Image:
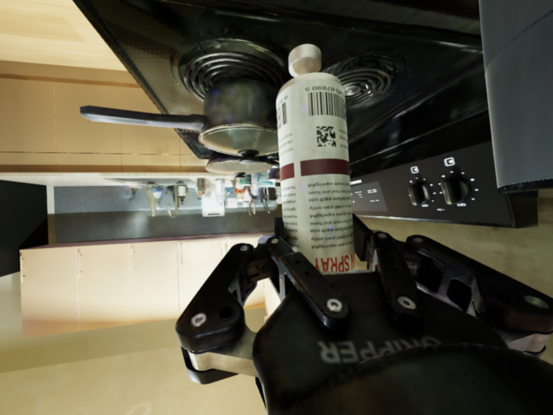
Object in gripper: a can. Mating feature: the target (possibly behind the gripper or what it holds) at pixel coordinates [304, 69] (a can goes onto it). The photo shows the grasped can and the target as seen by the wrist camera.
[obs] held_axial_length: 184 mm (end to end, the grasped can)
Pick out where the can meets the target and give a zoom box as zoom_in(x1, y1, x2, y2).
zoom_in(170, 0, 410, 240)
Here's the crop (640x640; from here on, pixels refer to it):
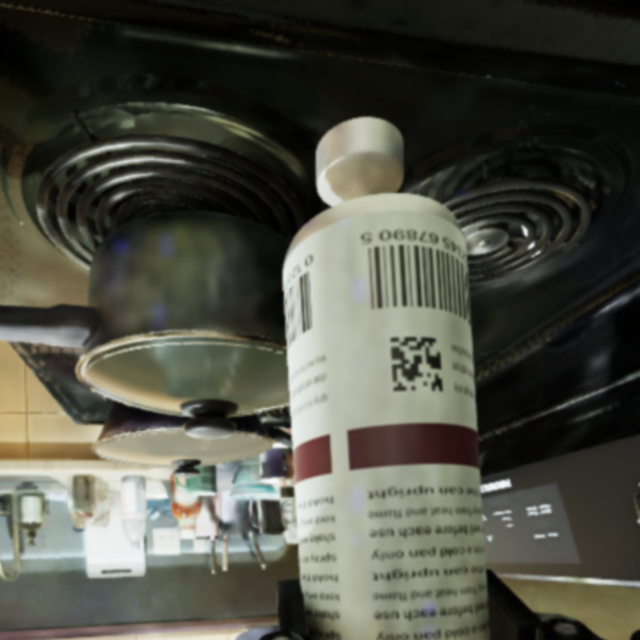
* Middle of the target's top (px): (360, 184)
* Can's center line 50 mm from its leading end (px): (380, 417)
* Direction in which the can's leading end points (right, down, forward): [-0.06, -1.00, 0.01]
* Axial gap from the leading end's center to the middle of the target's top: 20.9 mm
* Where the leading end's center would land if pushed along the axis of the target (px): (368, 179)
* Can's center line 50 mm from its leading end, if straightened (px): (376, 417)

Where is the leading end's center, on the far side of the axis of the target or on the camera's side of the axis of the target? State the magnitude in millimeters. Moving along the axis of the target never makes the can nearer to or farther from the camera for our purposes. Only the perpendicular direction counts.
Camera's side, 1.9 mm

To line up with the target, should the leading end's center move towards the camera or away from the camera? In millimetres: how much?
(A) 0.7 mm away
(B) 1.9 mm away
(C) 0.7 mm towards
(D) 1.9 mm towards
B

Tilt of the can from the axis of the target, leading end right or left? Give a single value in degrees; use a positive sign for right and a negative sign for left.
-1

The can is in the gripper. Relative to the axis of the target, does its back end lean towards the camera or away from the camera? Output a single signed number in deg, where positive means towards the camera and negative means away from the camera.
0
